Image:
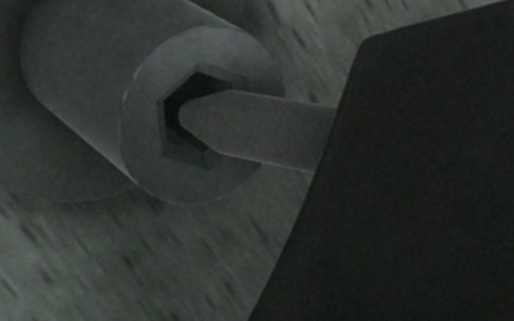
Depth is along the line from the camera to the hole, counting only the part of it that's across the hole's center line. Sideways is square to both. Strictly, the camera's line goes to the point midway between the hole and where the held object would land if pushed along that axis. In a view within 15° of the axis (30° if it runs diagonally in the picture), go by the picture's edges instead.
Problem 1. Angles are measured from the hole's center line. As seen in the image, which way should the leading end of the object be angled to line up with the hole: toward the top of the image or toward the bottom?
top
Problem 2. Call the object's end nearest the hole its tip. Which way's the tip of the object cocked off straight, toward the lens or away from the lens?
Toward
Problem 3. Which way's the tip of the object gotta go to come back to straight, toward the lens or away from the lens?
Away
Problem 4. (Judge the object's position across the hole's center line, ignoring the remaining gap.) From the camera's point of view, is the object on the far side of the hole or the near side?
The near side
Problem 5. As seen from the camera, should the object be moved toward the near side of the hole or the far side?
far
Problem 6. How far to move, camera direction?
6 mm away from the camera.
